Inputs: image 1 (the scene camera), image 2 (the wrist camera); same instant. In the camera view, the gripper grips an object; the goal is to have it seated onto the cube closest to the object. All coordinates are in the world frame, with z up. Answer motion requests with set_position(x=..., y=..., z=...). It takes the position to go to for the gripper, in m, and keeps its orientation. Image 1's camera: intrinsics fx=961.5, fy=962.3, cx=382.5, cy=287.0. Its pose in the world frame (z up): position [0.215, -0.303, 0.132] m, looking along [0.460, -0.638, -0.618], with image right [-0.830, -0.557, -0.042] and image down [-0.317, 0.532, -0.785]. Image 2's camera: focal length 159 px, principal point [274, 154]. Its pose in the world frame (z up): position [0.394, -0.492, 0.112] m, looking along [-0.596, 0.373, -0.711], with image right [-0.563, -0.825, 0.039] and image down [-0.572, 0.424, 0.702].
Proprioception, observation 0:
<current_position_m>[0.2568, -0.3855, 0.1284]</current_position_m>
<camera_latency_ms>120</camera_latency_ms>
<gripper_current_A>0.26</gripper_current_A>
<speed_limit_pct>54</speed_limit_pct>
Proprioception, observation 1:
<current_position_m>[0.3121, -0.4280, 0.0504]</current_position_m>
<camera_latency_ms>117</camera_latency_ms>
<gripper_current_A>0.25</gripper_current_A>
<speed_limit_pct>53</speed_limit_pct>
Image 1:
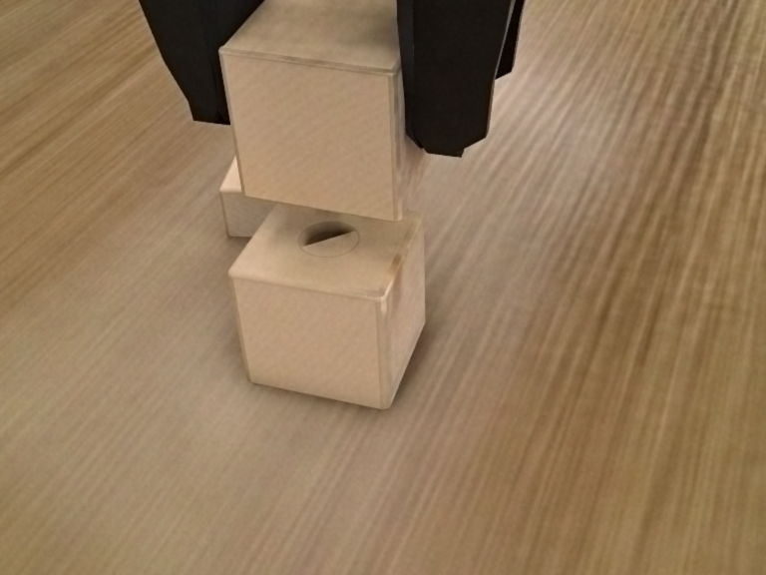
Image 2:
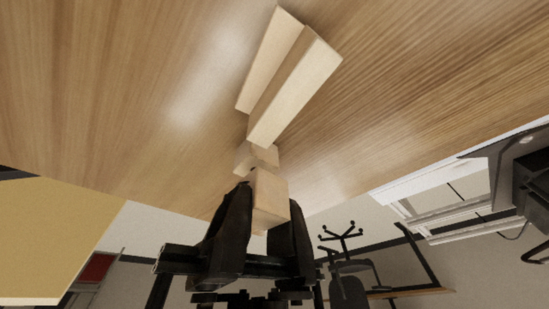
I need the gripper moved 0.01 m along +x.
set_position(x=0.3221, y=-0.4280, z=0.0504)
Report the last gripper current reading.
0.25 A
